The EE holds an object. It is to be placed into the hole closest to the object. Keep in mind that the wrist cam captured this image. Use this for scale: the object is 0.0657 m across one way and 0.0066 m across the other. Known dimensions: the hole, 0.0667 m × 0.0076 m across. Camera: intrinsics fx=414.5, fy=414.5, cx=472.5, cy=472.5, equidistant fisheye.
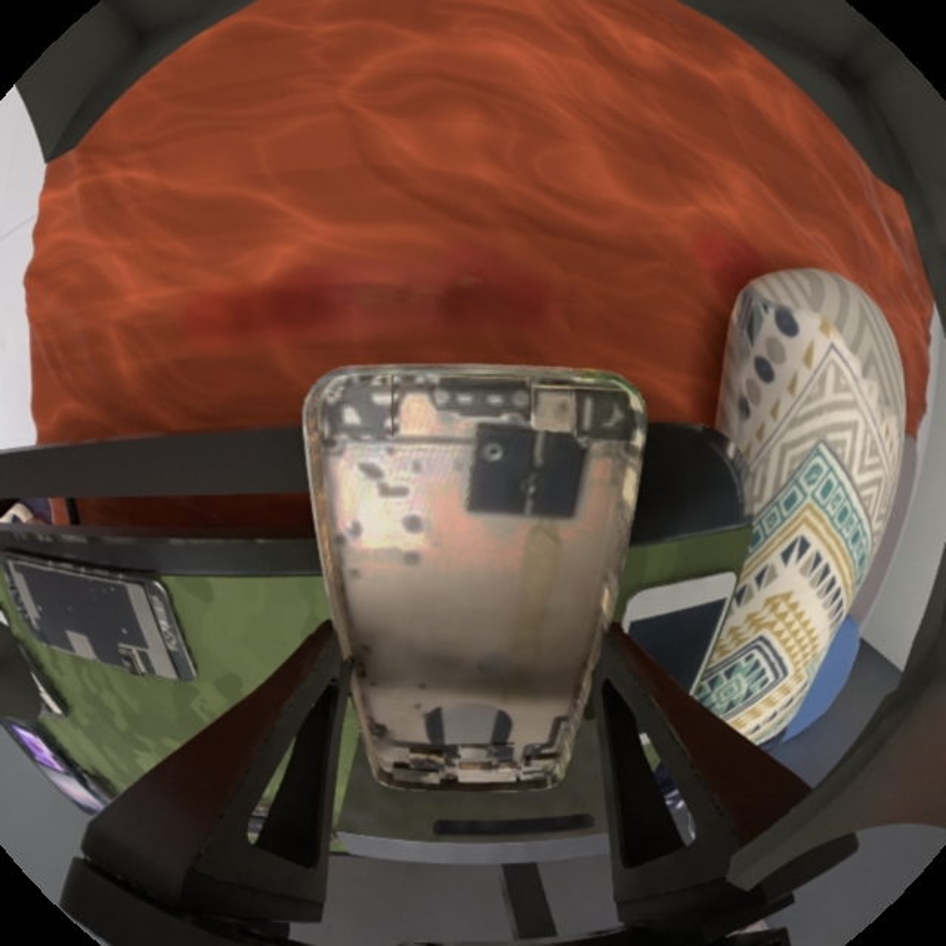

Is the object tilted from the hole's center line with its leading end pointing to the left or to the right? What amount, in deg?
Left, 1°

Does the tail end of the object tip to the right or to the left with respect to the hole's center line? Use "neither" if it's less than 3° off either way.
neither

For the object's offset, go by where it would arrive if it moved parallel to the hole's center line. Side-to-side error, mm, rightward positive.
-19.3 mm

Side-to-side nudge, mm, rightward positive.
19.3 mm

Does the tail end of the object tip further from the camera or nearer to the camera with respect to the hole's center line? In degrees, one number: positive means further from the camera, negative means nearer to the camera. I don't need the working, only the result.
-1

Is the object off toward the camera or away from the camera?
away from the camera

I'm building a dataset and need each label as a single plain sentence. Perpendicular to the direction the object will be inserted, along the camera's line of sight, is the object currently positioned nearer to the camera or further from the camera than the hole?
It is positioned further from the camera.
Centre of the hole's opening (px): (514, 827)
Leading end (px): (468, 786)
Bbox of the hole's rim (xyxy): [432, 812, 595, 834]
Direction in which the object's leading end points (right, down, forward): [-0.02, 0.94, 0.33]
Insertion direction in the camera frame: [-0.01, 0.95, 0.31]
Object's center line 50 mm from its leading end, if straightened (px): (468, 704)
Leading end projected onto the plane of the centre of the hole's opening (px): (468, 820)
